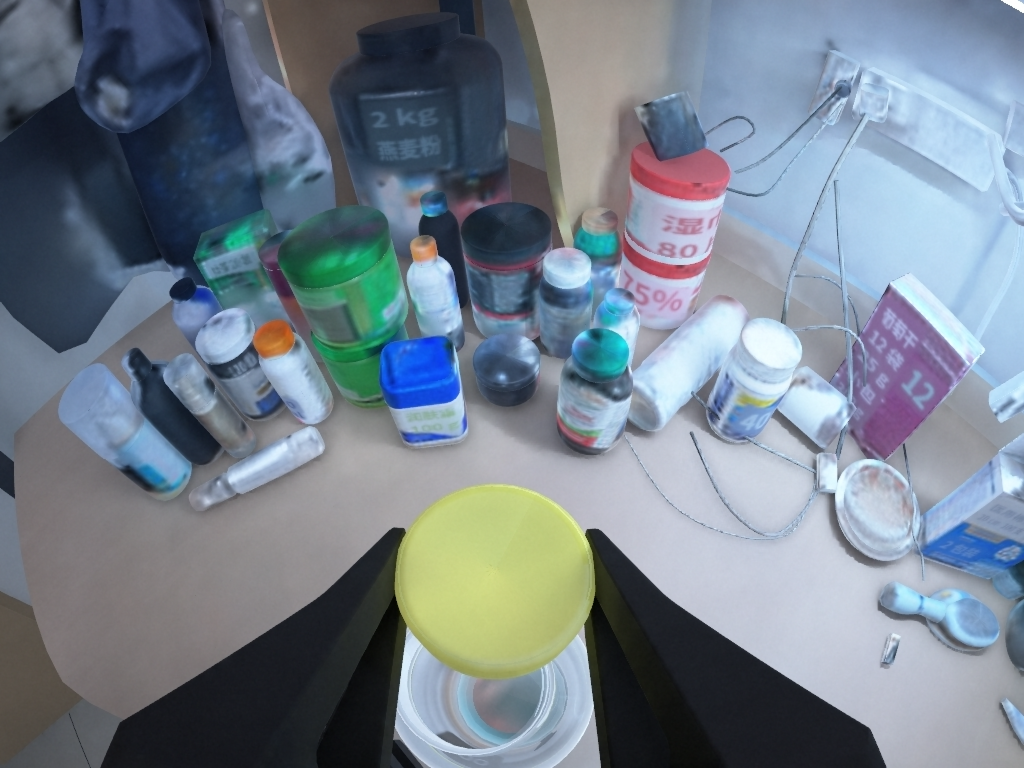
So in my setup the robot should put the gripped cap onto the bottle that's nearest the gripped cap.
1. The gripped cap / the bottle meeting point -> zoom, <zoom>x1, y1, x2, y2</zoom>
<zoom>220, 238, 750, 768</zoom>
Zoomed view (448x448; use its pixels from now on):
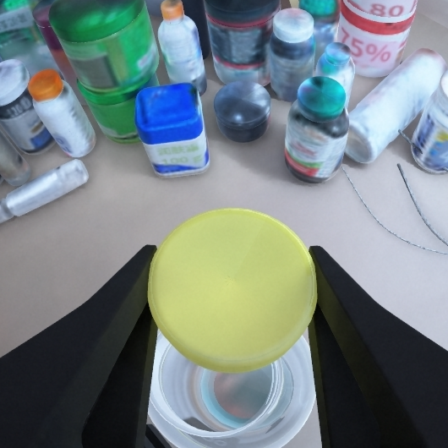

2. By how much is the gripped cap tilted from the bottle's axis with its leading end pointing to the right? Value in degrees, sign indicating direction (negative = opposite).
-5

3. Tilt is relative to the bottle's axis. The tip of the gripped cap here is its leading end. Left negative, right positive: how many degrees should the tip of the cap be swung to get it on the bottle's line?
5°

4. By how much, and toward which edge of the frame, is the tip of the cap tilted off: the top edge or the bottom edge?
2° toward the bottom edge

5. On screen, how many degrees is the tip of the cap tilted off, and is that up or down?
2°, down

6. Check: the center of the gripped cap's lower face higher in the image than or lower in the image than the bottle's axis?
Higher

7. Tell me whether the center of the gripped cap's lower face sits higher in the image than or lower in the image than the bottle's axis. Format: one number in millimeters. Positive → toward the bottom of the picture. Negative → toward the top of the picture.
-20.6
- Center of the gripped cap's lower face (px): [232, 299]
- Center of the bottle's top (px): [209, 373]
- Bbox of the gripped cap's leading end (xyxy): [157, 232, 307, 373]
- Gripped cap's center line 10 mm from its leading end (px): [232, 290]
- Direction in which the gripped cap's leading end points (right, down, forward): [-0.03, 0.64, 0.77]
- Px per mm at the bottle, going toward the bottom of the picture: 3.5

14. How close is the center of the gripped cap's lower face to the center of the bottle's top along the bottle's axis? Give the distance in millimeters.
Hard to tell from nearly end-on: about 0 to 10 mm. A look from the side would help.
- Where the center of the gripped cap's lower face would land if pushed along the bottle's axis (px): [233, 303]
